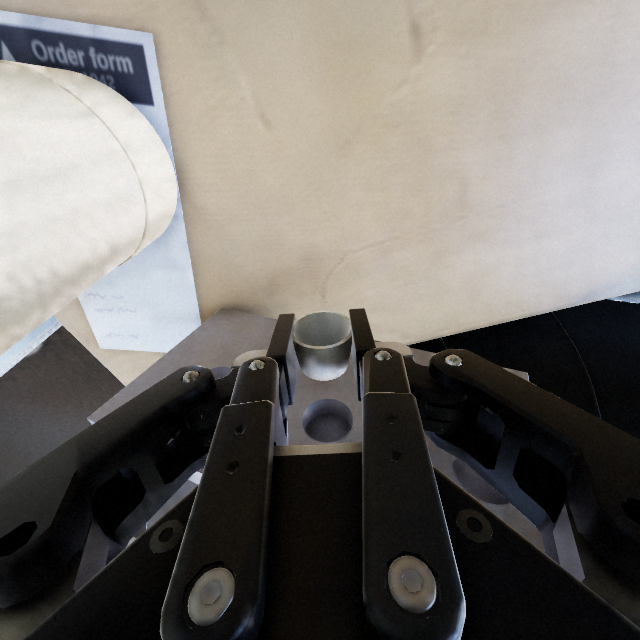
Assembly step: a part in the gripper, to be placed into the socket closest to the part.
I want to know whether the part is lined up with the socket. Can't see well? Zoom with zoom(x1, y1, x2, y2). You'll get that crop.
zoom(250, 300, 430, 480)
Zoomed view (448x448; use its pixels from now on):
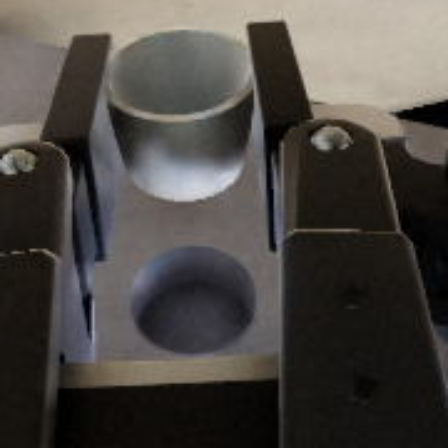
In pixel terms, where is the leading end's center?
(185, 159)
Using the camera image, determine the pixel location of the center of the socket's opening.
(192, 296)
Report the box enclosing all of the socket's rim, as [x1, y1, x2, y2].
[129, 245, 256, 354]
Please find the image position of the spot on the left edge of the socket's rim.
(128, 301)
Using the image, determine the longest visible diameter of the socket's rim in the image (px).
127 px
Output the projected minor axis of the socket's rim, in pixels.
109 px
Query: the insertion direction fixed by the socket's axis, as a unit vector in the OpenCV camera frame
[0.06, 0.81, 0.58]
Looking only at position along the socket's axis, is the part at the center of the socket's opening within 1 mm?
No
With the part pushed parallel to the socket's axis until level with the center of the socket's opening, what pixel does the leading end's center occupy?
(193, 272)
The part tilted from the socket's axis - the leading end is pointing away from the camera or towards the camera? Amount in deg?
Towards, 1°
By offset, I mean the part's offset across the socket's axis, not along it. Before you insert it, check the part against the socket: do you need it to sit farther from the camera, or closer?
Closer
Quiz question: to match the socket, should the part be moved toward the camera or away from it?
Toward it
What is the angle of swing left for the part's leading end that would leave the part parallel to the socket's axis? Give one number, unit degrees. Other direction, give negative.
0
